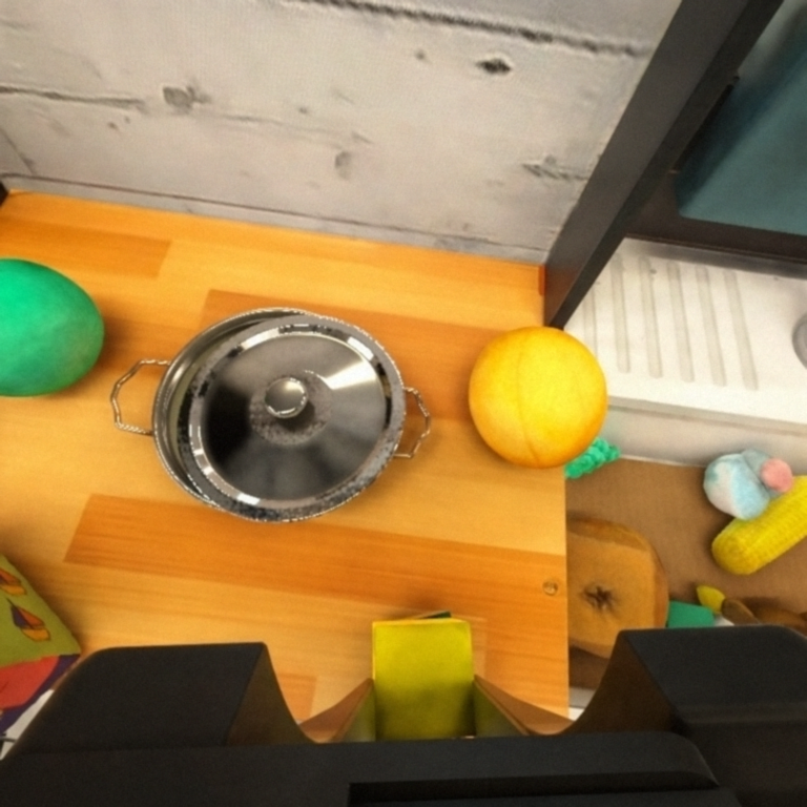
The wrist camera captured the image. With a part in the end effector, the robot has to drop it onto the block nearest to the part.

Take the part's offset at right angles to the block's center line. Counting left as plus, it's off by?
3.0 mm
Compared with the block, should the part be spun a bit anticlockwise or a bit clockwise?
anticlockwise
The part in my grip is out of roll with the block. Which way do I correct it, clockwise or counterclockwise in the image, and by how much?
Counterclockwise, by 9°.
